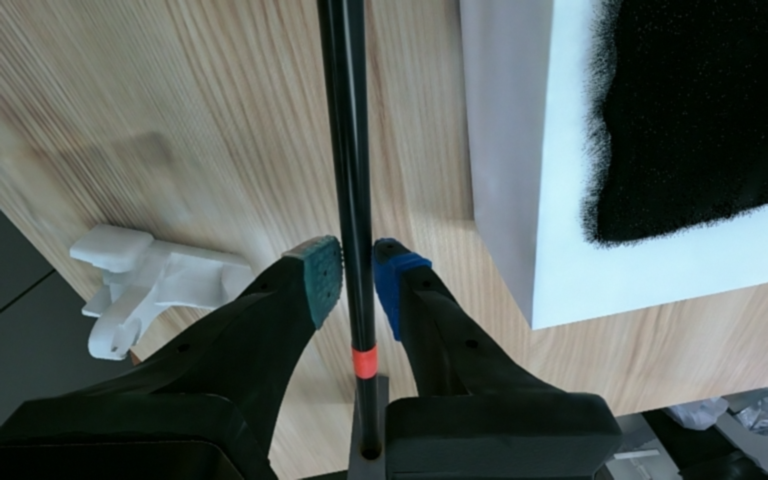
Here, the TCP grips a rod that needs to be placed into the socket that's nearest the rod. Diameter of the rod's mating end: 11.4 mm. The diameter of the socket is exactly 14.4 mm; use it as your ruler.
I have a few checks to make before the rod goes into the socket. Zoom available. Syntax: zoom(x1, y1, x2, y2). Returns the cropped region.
zoom(330, 380, 430, 480)
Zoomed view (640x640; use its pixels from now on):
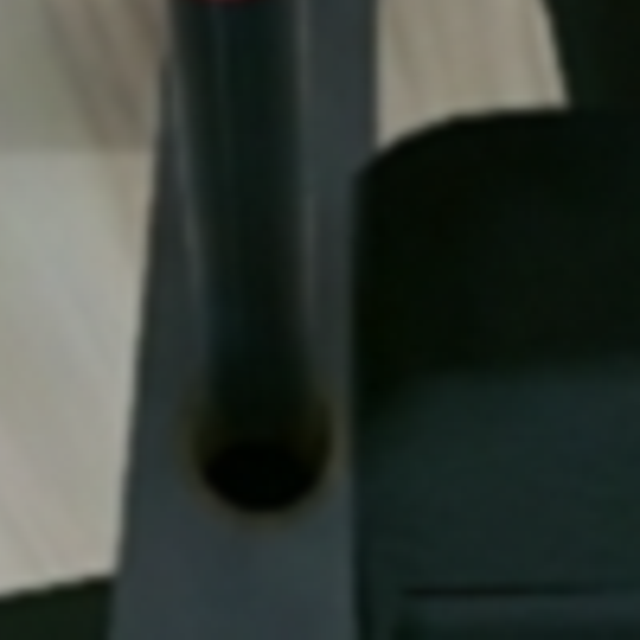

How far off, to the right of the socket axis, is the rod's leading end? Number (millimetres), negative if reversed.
-0.6

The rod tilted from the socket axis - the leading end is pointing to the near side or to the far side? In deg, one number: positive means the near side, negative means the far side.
-4.2

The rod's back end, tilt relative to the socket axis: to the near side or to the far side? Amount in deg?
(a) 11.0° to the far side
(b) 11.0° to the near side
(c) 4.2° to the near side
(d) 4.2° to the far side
c

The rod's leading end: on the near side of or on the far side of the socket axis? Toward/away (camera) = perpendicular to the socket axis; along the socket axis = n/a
Far side

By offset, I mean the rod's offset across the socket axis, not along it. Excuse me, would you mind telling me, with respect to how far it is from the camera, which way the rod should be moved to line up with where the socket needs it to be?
Nearer the camera

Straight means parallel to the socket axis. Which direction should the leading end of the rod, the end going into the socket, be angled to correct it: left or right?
left

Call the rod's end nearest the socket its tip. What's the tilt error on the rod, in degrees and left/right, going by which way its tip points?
3.8° right

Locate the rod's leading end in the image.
(260, 381)

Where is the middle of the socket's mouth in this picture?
(262, 434)

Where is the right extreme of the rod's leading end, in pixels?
(316, 384)

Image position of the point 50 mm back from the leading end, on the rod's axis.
(243, 118)

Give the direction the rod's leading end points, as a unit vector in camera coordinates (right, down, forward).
[0.01, 0.82, 0.57]

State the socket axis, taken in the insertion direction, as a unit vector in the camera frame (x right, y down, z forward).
[-0.06, 0.86, 0.51]

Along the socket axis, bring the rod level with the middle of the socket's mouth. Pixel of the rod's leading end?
(259, 394)

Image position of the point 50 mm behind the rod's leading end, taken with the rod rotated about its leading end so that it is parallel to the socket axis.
(283, 80)
